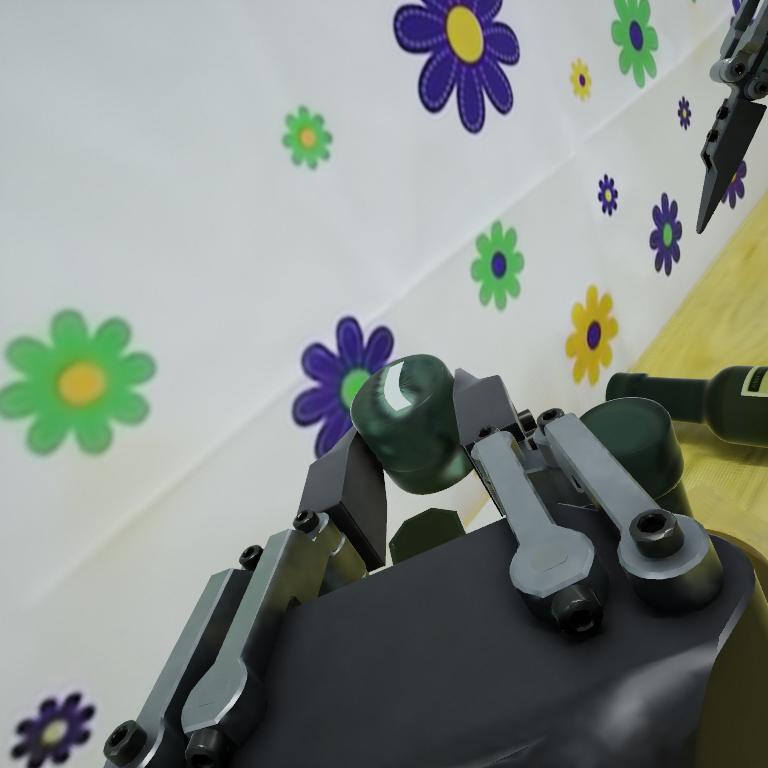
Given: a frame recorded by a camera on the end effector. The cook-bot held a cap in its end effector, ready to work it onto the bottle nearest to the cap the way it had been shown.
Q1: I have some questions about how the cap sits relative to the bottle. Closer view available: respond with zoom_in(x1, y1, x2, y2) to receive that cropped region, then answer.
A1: zoom_in(300, 270, 600, 570)
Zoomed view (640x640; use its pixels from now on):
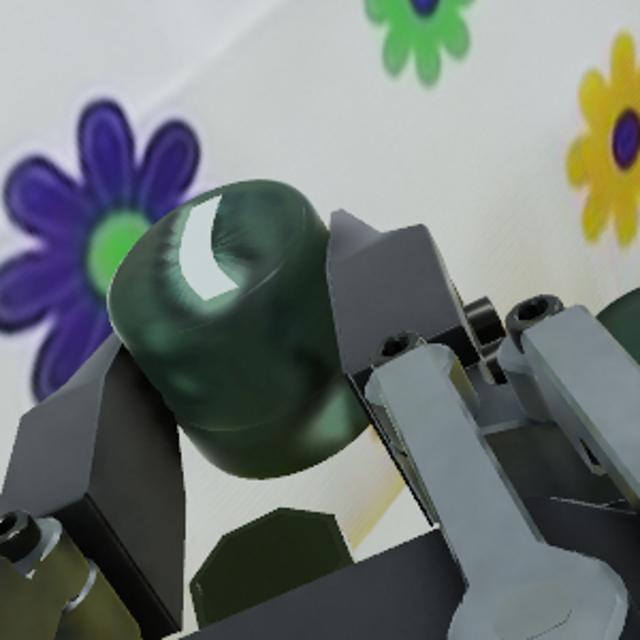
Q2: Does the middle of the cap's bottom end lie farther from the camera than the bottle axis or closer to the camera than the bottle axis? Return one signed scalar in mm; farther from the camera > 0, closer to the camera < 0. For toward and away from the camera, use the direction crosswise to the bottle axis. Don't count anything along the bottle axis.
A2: 0.7
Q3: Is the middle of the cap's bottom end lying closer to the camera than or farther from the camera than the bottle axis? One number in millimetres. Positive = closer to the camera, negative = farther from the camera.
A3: -0.7
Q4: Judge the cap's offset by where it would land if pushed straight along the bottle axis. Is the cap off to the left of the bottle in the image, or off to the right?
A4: It's off to the right.
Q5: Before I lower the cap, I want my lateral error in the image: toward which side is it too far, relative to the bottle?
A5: The right.
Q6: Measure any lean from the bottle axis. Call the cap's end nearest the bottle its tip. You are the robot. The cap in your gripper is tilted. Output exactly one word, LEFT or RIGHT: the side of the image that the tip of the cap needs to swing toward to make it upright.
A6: LEFT
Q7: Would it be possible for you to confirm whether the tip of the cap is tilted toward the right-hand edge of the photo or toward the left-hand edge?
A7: It is tilted toward the right-hand edge.
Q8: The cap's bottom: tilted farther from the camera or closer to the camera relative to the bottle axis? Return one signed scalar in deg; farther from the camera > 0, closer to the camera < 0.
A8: 5
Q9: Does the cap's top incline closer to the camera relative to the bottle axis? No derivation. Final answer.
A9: yes
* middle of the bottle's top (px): [267, 570]
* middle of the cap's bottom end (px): [298, 397]
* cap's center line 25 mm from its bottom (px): [215, 270]
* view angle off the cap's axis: 52°
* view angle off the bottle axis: 51°
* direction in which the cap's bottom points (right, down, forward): [0.48, 0.72, 0.50]
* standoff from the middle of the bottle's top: 23.4 mm
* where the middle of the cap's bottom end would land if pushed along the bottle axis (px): [360, 515]
